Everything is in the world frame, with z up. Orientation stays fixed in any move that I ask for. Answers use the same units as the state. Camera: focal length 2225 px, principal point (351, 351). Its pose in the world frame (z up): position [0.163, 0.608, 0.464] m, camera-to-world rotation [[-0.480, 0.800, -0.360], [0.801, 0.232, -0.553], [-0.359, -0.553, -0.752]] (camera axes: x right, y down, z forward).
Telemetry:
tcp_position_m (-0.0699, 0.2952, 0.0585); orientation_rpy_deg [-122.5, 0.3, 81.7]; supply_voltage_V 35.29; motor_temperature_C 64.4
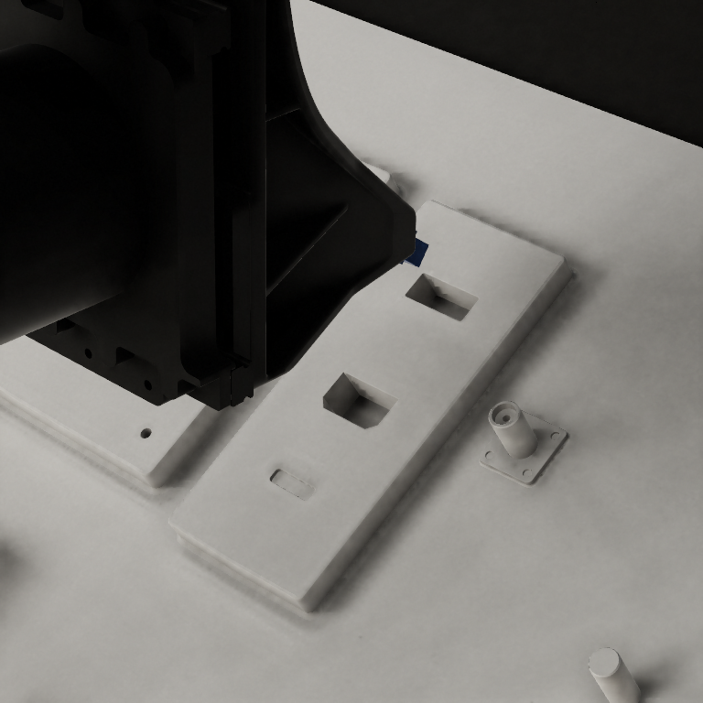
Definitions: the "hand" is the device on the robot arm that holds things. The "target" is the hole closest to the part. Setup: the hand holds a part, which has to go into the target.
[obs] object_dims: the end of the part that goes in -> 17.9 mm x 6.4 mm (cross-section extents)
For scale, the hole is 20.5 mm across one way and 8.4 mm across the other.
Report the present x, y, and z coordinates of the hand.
(-0.0699, 0.2952, 0.0585)
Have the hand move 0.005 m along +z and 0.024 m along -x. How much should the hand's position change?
(-0.0240, 0.0000, 0.0050)
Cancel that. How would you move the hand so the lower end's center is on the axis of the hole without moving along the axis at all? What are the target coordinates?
(-0.0751, 0.2936, 0.0585)
